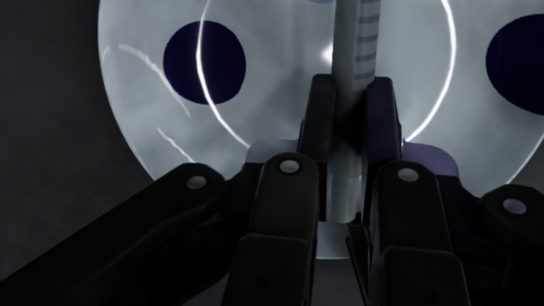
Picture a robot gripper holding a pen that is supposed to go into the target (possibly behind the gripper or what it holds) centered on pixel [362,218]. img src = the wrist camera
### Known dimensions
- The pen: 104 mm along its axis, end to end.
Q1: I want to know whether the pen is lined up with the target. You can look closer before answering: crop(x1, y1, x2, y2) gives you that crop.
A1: crop(280, 110, 440, 270)
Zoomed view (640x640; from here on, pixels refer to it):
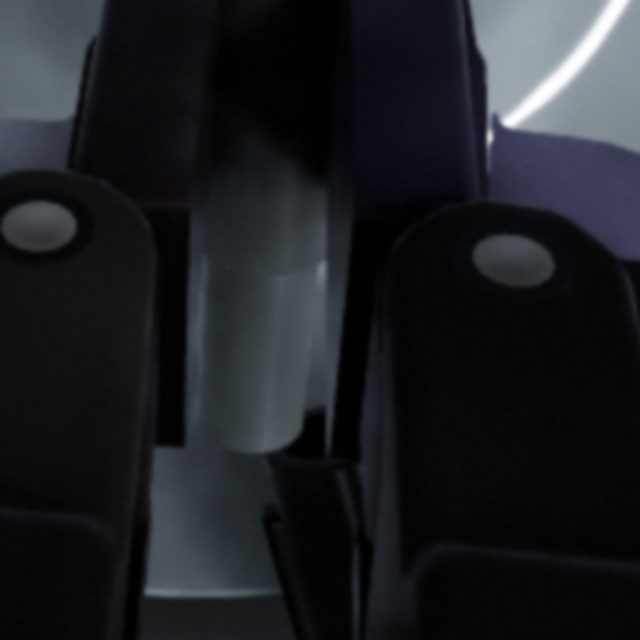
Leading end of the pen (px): (249, 418)
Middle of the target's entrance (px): (332, 433)
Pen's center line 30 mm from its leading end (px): (273, 95)
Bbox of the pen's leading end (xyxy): [195, 385, 302, 452]
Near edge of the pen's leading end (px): (253, 453)
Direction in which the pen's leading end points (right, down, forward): [0.02, 0.85, 0.52]
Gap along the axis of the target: 5.5 mm
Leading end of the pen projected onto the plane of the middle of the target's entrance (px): (265, 478)
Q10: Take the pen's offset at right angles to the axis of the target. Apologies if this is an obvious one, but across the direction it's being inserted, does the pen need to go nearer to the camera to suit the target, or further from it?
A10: further
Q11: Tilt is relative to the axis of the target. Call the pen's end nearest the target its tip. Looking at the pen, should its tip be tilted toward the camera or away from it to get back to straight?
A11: toward
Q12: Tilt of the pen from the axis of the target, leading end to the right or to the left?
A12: Left
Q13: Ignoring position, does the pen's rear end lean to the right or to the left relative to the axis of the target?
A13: Right
